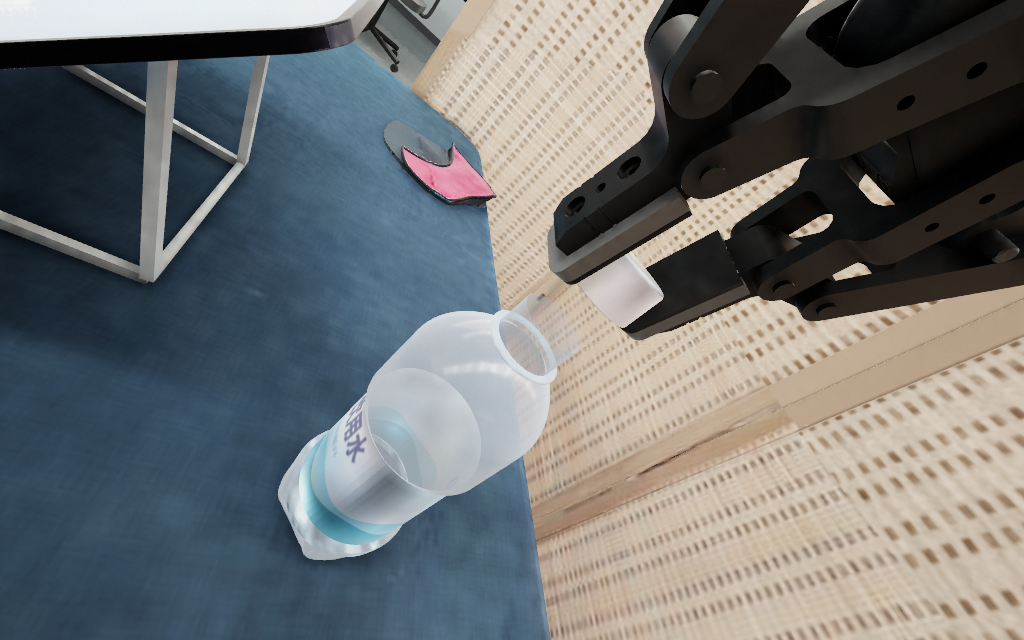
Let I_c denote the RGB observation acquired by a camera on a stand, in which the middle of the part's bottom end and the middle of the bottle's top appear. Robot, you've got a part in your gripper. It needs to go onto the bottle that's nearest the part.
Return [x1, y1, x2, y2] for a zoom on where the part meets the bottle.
[440, 170, 670, 400]
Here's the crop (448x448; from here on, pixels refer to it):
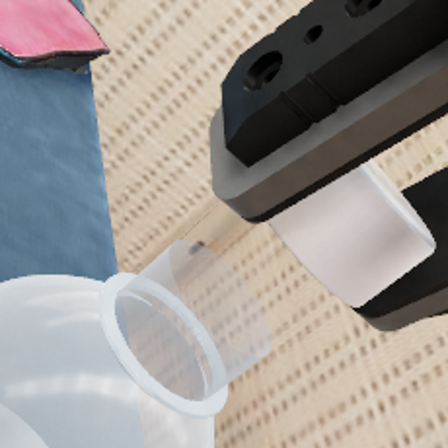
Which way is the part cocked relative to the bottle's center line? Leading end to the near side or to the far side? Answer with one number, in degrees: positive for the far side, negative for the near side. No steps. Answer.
-5
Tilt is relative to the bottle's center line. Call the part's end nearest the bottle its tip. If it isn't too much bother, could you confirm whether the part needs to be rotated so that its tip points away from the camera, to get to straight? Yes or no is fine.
Yes
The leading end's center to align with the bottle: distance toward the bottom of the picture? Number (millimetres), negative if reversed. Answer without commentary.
0
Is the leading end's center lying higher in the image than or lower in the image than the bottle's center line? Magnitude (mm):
0 mm
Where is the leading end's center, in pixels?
(300,233)
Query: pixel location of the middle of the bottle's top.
(167,340)
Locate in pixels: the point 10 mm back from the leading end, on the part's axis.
(350,193)
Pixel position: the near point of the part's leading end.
(285,246)
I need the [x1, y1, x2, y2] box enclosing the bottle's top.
[101, 272, 228, 415]
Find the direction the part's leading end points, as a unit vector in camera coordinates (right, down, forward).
[-0.70, 0.60, 0.38]
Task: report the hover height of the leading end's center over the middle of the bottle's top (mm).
32
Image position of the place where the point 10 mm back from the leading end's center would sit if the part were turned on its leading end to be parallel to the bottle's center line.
(348,193)
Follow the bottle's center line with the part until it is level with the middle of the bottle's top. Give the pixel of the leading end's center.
(167,342)
